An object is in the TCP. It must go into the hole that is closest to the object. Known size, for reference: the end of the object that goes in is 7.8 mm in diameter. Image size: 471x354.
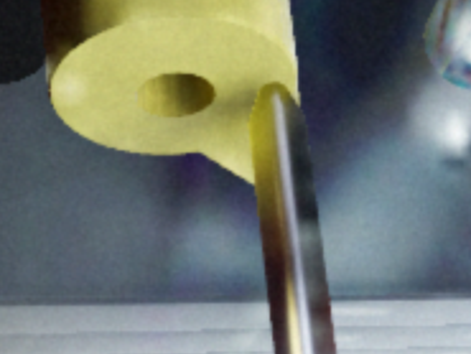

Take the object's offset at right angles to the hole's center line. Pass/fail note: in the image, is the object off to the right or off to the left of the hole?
Off to the right
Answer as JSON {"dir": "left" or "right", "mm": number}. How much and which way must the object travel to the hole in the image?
{"dir": "left", "mm": 13}
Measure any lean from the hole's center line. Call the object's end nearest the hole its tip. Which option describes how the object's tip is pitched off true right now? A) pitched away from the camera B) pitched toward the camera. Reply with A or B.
A
